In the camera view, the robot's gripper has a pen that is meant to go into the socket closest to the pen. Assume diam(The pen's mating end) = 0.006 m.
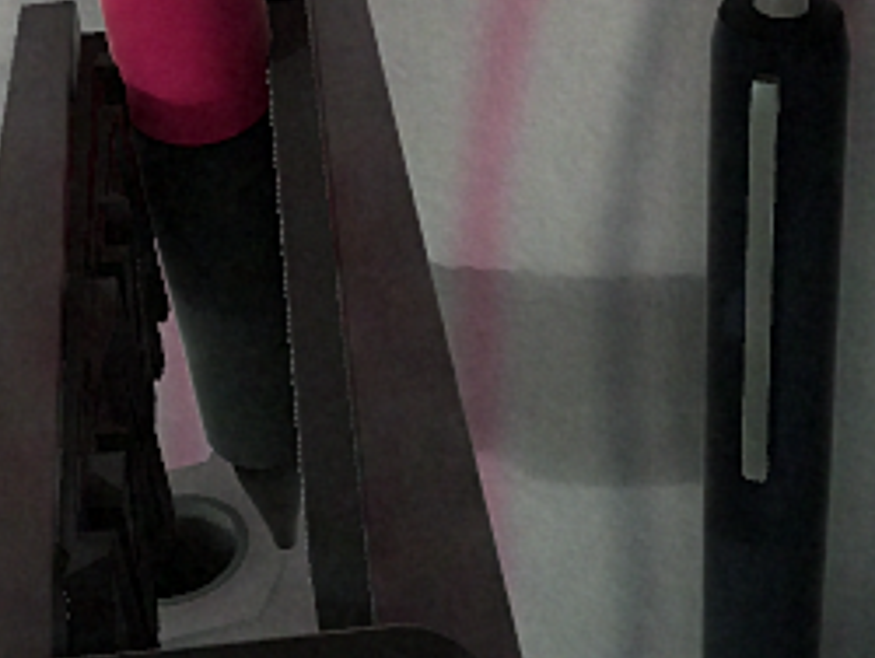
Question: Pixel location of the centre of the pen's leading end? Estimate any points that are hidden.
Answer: (285, 538)
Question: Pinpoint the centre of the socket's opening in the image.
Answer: (172, 549)
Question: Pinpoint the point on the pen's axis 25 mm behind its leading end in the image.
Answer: (249, 345)
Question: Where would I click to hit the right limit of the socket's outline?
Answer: (237, 533)
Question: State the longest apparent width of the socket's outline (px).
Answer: 135
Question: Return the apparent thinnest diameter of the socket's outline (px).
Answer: 92
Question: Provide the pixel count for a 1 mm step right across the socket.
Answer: 12.1
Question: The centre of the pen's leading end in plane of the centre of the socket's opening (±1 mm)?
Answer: Yes
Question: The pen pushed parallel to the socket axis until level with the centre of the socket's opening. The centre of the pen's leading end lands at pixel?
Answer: (287, 545)
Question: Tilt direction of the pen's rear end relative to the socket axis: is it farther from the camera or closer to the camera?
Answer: Closer
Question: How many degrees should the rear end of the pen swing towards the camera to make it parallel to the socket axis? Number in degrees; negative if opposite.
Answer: -15.9
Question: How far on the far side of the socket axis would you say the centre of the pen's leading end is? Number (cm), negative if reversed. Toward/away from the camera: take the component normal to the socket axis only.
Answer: -0.28
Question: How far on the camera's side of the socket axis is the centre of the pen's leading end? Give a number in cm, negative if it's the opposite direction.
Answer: 0.28
